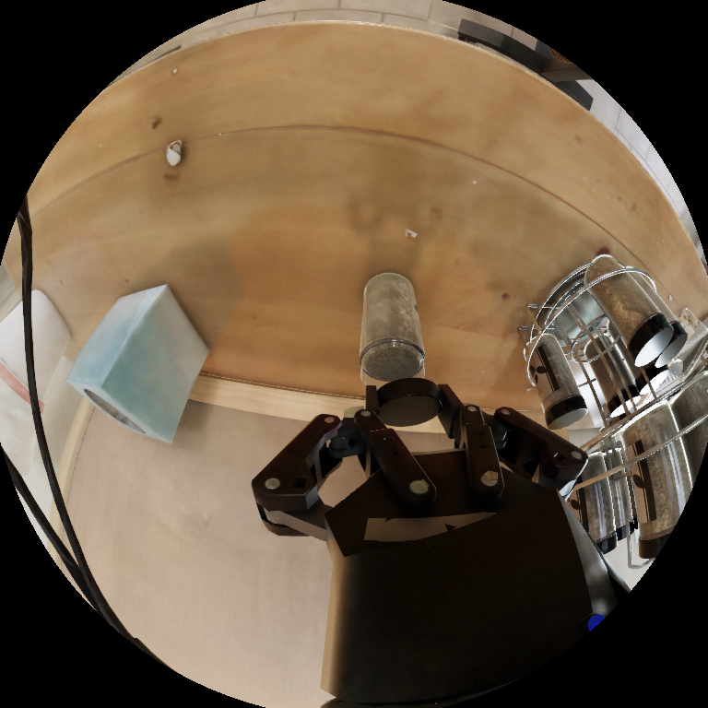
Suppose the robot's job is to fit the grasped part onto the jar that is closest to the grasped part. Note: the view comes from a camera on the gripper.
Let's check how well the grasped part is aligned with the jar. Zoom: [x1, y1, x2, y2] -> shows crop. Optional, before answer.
[330, 300, 480, 450]
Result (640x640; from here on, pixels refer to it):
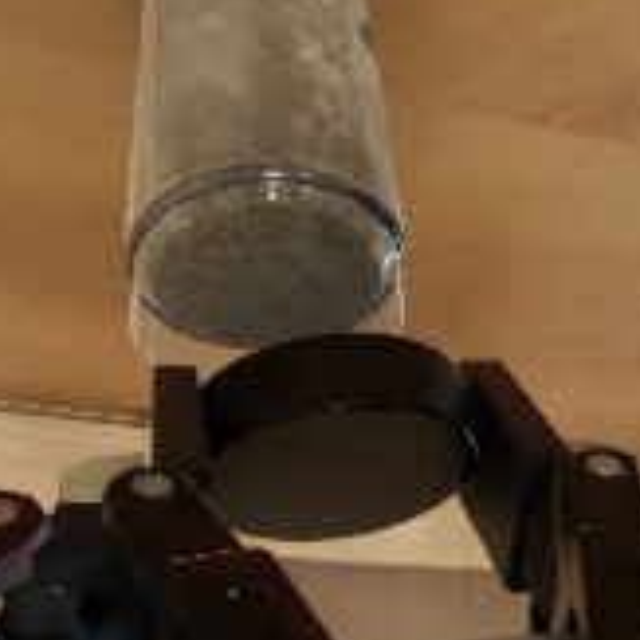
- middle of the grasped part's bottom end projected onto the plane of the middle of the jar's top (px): (325, 394)
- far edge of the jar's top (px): (273, 401)
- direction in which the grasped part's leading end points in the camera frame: [0.00, -0.76, 0.66]
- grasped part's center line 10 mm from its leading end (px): (333, 468)
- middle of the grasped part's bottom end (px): (326, 413)
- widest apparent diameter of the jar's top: 275 px
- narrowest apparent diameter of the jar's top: 159 px
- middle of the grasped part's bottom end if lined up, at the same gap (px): (268, 350)
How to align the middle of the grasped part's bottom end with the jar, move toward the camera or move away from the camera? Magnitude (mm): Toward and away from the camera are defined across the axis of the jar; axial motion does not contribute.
18.7 mm toward
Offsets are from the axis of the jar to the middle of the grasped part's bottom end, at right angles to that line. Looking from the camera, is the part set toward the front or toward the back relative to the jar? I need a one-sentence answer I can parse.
It is set toward the back.
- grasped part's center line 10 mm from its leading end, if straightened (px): (328, 469)
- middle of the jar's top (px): (267, 330)
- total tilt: 4°
